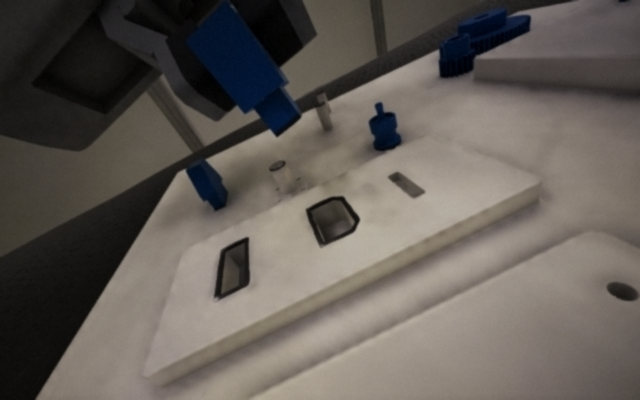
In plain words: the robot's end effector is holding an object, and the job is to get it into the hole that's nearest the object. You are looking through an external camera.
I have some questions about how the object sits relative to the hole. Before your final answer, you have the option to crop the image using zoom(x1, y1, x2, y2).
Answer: zoom(130, 0, 490, 360)
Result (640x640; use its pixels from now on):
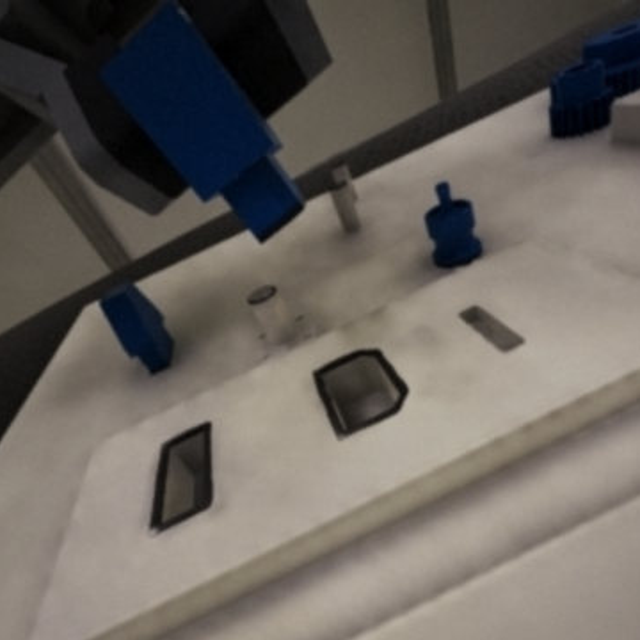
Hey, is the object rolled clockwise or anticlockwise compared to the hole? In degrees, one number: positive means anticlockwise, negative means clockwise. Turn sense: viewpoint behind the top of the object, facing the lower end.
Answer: -8
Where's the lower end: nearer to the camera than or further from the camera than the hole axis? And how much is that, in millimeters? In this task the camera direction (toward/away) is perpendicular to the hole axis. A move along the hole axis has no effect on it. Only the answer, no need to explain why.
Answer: Further, 4 mm
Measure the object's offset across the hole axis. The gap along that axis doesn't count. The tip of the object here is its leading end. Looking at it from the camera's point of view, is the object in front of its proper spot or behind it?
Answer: behind
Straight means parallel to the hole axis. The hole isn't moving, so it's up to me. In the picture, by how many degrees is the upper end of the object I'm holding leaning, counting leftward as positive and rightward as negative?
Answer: 14°
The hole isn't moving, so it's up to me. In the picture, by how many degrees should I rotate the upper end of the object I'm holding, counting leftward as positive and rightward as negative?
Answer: -14°
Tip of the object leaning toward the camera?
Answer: Yes
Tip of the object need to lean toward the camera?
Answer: No
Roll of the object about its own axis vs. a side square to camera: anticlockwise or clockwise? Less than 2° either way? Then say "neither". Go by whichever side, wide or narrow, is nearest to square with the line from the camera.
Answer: Clockwise
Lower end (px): (285, 219)
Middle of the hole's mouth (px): (358, 385)
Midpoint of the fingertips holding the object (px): (221, 127)
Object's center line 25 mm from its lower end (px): (170, 68)
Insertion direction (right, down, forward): [0.35, 0.76, 0.54]
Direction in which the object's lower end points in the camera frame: [0.59, 0.72, 0.37]
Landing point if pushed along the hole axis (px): (354, 372)
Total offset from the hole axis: 4 mm
